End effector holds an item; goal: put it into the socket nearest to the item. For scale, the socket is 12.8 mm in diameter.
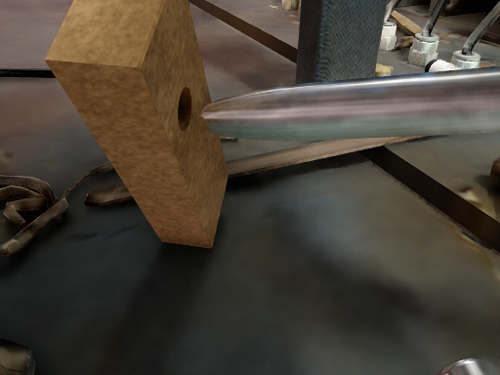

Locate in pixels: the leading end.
[202, 118]

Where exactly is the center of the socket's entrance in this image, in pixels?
[185, 109]

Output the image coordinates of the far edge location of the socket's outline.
[191, 110]

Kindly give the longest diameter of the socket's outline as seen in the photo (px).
45 px

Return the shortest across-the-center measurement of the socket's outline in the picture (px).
13 px

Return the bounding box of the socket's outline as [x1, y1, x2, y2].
[177, 86, 191, 131]

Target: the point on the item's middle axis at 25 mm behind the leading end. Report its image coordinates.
[288, 114]

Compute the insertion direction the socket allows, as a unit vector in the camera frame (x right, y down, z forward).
[-0.98, -0.12, 0.15]

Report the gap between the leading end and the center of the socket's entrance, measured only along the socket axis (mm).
6.2 mm

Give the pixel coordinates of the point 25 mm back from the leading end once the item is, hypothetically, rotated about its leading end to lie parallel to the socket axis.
[291, 127]

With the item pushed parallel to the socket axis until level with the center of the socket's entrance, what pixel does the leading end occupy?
[181, 116]

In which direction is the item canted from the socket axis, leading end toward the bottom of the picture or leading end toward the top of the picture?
Down

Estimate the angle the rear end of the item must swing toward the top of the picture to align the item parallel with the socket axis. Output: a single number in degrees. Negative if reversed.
-7.9

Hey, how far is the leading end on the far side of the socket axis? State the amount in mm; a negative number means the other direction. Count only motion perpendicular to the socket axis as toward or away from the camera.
-3.3

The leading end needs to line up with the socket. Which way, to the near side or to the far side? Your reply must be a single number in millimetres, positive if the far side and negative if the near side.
3.3

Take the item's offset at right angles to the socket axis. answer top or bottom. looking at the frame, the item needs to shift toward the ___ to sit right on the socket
top

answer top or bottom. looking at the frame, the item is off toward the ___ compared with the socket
bottom

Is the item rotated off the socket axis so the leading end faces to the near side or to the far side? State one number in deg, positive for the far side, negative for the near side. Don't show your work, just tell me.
12.2

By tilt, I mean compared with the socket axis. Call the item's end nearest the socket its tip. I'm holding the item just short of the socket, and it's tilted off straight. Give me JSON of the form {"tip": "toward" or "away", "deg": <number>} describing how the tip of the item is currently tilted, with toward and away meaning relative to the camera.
{"tip": "away", "deg": 12.2}
